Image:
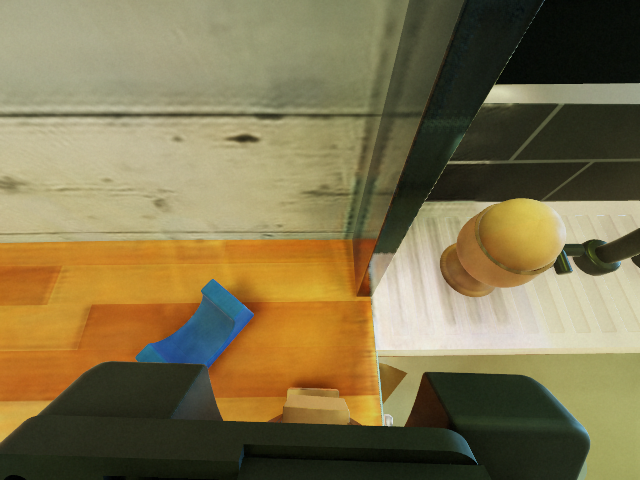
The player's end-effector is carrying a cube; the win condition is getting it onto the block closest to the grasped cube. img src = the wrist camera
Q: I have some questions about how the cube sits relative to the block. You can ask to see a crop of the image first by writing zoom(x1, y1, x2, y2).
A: zoom(270, 320, 430, 480)
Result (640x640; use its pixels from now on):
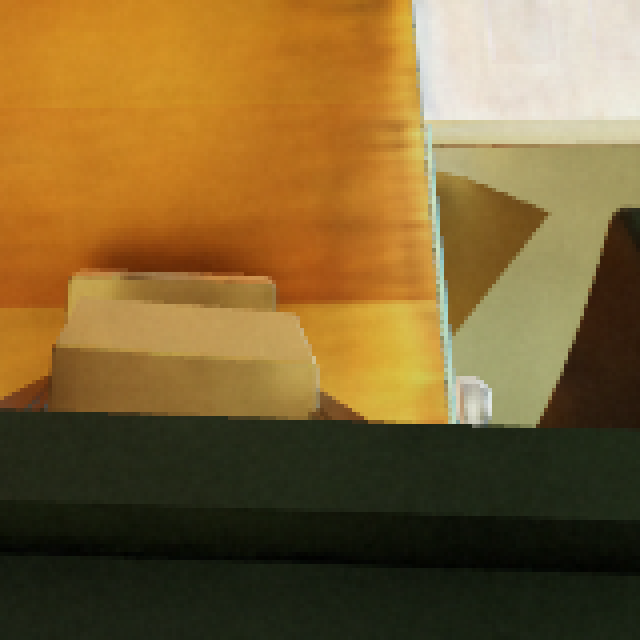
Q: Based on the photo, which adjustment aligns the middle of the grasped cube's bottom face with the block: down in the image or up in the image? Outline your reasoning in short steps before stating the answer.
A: Leading end at (179, 429), block at (168, 396)
Gap along the axis ≈ 10.8 mm
Pushed straight on, it lands at (180, 415)
Its miss has a component of 19.6 px down in the image
Scale that way ≈ 8.41 px/mm
Offset = 19.6 / 8.41 = 2.3 mm
Answer: up
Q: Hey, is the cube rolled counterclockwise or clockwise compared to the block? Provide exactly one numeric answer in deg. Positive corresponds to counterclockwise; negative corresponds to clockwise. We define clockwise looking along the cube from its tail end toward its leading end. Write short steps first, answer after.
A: Across its leading end, its midline runs from (66, 421) to (292, 438)
Matched to the block, that would run from (65, 425) to (292, 434)
So it's rolled about 2° clockwise
Answer: -2
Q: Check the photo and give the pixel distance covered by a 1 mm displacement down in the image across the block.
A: 8.4
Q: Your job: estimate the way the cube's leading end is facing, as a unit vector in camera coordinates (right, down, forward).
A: [-0.01, 0.33, 0.94]
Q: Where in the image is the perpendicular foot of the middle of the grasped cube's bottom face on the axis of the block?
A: (166, 408)
